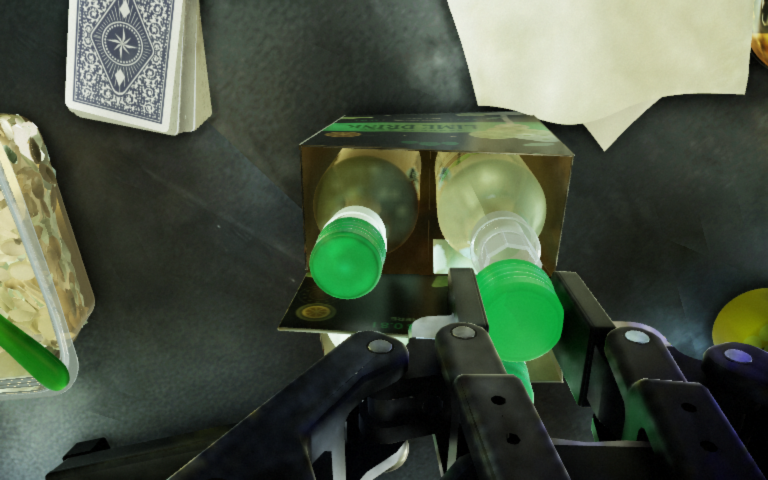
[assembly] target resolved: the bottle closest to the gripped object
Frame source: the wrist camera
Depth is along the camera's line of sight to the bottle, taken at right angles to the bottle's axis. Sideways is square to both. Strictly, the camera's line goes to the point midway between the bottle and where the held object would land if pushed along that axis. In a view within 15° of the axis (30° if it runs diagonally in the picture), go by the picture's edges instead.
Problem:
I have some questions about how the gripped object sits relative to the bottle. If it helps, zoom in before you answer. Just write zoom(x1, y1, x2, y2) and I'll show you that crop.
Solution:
zoom(390, 200, 550, 360)
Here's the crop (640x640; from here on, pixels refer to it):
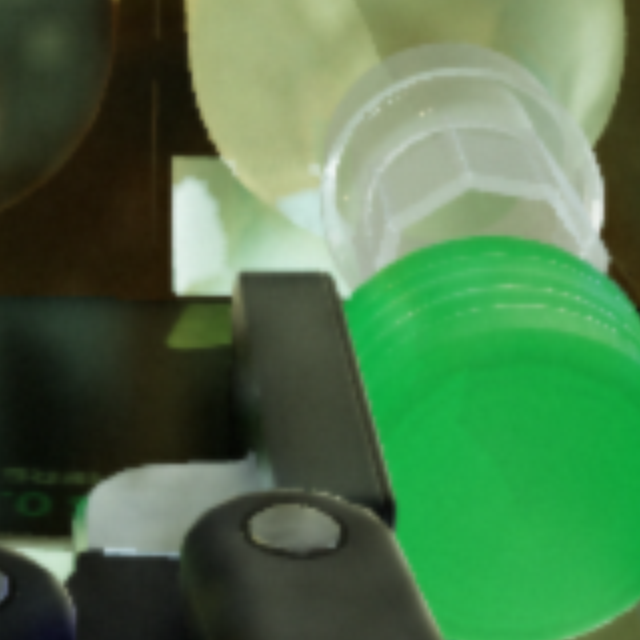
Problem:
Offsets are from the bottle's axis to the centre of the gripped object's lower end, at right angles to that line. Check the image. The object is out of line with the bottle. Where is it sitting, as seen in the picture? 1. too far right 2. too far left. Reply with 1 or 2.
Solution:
2
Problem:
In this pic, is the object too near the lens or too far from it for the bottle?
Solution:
Too near
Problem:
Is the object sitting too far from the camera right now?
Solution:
No
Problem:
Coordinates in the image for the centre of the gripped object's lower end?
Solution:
(476,380)
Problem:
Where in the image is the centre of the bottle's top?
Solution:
(487,282)
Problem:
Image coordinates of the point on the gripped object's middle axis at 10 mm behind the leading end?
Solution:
(498,445)
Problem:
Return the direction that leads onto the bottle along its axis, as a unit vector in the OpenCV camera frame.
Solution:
[0.07, -0.35, 0.94]
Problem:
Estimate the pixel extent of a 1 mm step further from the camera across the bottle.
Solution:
10.9
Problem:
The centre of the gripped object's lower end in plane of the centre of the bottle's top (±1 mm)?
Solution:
No
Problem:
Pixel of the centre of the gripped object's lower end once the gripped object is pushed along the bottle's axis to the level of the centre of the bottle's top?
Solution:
(442,268)
